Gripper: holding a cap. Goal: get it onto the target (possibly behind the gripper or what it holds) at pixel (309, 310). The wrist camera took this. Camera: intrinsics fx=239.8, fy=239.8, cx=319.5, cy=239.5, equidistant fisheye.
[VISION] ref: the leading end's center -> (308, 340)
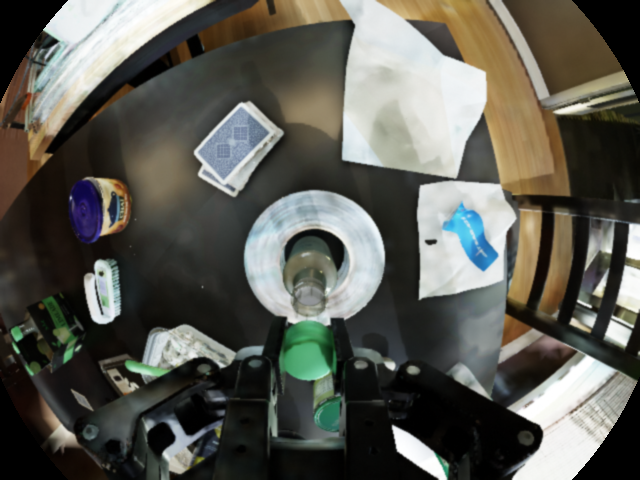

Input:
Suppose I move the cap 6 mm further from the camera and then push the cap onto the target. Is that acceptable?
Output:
Not yet. That move goes the wrong way. Shift the cap 6 mm nearer to the camera. Then guide it straight on.
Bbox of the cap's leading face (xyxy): [284, 319, 332, 358]
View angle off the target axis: 26°
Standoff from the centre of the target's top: 25 mm
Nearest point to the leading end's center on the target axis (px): (308, 331)
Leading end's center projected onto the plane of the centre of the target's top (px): (309, 318)
